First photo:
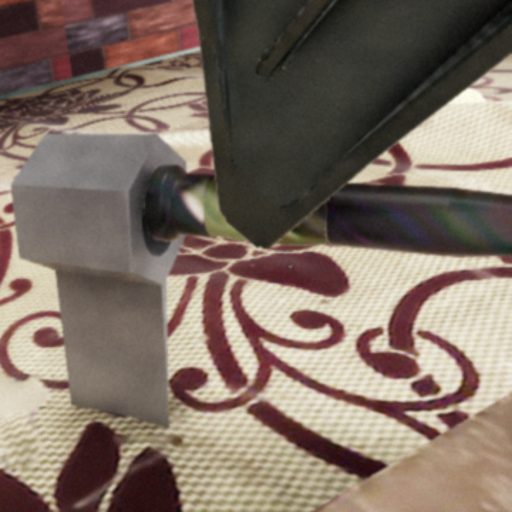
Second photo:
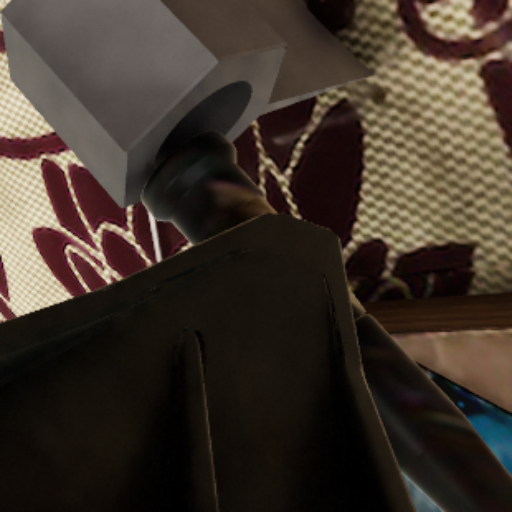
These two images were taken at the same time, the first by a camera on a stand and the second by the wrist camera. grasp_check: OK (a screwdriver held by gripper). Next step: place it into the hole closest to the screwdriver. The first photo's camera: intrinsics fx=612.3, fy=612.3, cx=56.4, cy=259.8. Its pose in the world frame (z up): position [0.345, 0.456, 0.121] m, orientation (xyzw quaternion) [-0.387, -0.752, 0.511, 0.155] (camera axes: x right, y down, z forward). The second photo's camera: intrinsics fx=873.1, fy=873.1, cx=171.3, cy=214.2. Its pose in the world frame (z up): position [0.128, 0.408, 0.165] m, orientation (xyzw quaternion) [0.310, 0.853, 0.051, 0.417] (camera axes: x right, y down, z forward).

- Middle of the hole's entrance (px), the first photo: (161, 213)
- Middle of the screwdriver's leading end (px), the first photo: (159, 202)
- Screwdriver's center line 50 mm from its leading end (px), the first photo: (398, 218)
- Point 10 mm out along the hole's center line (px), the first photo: (199, 216)
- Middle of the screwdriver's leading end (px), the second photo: (180, 166)
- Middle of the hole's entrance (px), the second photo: (203, 129)
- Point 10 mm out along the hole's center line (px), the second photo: (242, 171)
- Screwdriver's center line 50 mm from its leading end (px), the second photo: (391, 398)
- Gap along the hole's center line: 2 mm
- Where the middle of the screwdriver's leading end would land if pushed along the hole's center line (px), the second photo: (172, 157)
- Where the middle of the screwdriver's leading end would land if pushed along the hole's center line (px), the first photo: (150, 201)
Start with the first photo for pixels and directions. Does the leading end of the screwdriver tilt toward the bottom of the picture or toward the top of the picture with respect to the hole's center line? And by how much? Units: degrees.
0°
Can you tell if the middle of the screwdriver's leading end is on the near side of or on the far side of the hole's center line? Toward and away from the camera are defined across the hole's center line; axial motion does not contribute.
Near side
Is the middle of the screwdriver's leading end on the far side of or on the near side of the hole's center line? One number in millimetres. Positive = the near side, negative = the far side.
7
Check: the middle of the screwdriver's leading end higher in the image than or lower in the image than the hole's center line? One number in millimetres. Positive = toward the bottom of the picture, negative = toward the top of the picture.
-3
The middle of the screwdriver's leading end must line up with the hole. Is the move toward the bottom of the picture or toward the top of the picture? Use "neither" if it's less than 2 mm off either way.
Down
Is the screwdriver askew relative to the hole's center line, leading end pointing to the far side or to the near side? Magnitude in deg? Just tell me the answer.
0°
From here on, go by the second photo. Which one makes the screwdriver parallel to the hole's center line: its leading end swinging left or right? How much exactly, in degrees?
0°
